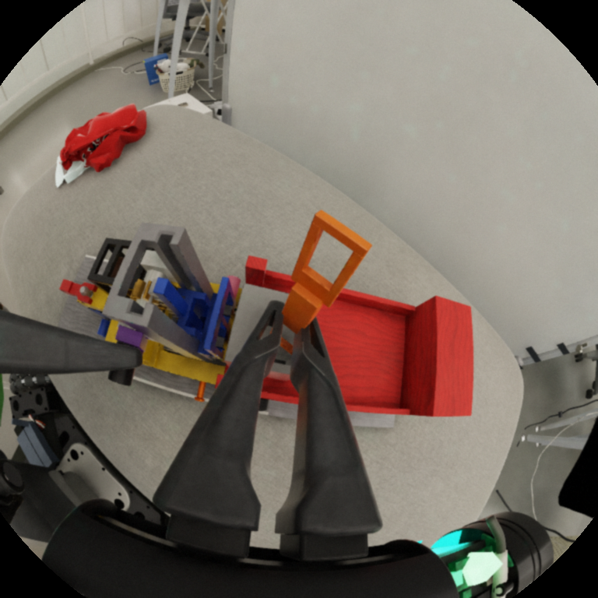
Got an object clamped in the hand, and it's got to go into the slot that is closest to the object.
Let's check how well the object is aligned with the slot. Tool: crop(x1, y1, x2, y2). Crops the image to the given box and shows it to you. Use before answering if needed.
crop(220, 270, 340, 390)
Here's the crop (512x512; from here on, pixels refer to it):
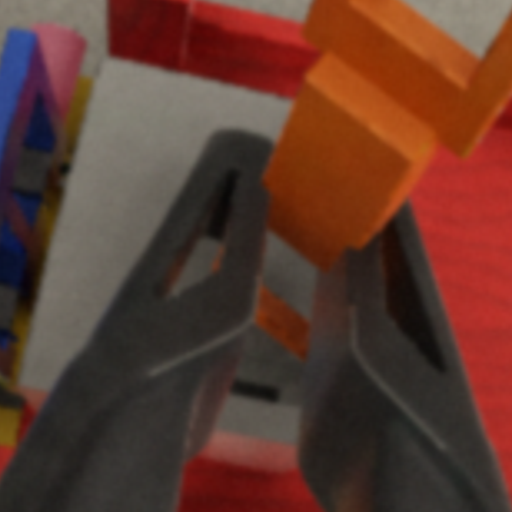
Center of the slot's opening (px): (231, 369)
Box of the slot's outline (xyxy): [149, 330, 312, 408]
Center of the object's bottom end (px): (267, 317)
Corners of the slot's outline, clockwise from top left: (159, 330), (312, 362), (304, 408), (149, 376)
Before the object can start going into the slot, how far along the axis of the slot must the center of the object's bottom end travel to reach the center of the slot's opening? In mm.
Hard to tell from nearly end-on: roughly 0 to 8 mm. A side view would settle it.
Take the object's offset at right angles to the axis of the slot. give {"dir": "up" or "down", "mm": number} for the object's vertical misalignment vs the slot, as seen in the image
{"dir": "up", "mm": 6}
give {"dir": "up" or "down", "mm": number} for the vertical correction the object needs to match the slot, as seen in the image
{"dir": "down", "mm": 6}
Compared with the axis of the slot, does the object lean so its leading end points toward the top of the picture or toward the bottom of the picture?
Down
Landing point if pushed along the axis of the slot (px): (265, 320)
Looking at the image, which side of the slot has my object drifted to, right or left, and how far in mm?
Right, 4 mm
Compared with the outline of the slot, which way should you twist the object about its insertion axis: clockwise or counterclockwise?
Twist it counterclockwise.
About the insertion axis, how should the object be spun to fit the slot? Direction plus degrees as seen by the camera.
CCW 29°
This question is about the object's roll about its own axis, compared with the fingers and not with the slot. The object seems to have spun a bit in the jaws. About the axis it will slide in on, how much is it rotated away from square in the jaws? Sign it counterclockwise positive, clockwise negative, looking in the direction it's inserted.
-28°
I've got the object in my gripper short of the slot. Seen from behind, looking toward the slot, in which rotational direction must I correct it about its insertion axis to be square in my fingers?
Counter-clockwise
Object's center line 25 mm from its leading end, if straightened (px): (306, 265)
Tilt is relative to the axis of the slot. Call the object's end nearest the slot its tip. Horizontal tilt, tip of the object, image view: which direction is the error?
Left
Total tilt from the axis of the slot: 11°
